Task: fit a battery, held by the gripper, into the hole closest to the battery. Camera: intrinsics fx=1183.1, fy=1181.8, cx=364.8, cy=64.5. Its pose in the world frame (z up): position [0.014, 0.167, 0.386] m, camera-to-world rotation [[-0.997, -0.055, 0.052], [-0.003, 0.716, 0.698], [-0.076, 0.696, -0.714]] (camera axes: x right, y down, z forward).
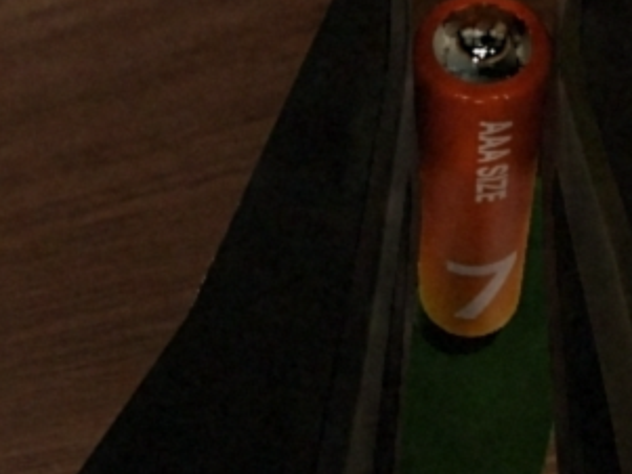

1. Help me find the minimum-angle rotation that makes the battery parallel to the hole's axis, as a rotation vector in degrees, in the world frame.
[-10, 0, 0]

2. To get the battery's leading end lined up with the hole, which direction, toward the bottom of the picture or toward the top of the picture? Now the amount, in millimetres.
up, 2.9 mm

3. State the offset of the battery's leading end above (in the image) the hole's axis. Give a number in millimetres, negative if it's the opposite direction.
-2.9

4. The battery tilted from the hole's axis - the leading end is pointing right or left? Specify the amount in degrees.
left, 0.8°

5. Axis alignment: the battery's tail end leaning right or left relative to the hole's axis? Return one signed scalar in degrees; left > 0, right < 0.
-0.8

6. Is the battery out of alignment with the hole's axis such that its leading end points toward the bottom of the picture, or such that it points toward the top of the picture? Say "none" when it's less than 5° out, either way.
down

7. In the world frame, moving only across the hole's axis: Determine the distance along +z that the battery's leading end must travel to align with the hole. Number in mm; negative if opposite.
-2.7

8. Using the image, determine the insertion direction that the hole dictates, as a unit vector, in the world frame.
[-0.04, 0.94, -0.35]

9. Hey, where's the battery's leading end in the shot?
[469, 292]

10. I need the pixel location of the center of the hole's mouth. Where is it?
[458, 308]

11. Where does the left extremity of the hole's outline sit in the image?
[412, 308]

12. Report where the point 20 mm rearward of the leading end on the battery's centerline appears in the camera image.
[474, 195]

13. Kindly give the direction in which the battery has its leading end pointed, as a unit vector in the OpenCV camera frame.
[0.05, 0.58, 0.81]

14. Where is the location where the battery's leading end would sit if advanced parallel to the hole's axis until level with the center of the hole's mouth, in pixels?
[466, 332]

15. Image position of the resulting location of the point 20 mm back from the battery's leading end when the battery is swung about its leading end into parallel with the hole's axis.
[472, 233]

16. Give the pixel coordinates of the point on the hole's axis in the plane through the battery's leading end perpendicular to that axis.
[459, 264]

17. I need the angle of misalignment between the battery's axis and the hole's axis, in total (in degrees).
10.2°

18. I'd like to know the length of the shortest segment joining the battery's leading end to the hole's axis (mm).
3.0 mm
